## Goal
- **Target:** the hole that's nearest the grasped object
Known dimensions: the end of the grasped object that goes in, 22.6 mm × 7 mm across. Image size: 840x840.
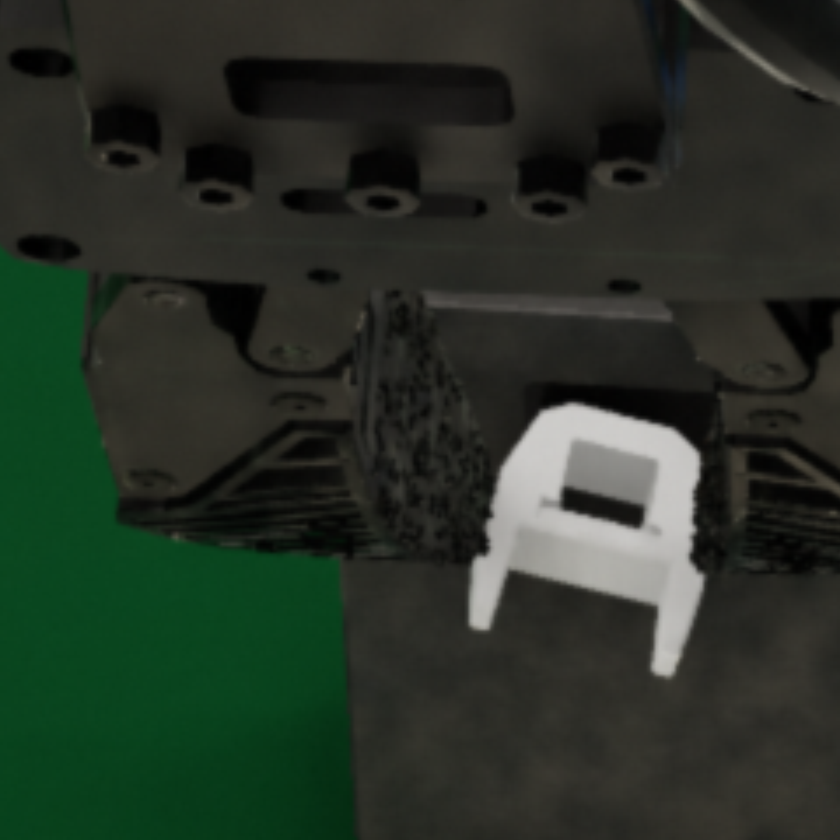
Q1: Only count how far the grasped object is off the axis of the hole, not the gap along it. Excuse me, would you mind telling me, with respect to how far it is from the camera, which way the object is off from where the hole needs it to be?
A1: Too near the camera

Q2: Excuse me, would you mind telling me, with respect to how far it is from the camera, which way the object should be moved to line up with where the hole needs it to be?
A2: Farther from the camera

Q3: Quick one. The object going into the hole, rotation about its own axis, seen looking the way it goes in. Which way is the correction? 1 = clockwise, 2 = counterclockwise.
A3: 2

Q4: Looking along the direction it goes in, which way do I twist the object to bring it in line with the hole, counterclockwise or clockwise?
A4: Twist it 15° counterclockwise.

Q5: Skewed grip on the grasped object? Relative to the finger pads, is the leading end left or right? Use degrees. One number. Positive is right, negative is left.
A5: 3

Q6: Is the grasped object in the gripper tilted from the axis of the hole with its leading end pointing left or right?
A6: Left

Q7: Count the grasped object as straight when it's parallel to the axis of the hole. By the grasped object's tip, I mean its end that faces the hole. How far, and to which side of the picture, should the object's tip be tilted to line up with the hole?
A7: 2° to the right

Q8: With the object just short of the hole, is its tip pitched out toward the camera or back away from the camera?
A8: Out toward the camera

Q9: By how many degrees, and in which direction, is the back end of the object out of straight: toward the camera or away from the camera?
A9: 7°, away from the camera

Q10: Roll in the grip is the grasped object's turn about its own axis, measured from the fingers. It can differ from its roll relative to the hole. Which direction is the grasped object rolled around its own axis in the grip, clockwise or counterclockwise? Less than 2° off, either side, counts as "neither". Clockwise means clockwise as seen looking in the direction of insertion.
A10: Clockwise

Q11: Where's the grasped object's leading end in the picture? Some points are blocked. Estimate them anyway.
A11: (617, 436)

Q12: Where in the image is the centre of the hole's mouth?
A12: (644, 426)

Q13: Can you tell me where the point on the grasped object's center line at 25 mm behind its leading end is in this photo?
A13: (583, 597)

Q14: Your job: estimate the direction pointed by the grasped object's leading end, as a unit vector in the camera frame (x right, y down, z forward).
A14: [0.11, -0.67, 0.73]

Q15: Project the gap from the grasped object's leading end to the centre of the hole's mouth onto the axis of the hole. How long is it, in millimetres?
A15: 7.8 mm

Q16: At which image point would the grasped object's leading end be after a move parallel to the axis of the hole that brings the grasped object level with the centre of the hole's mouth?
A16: (628, 395)
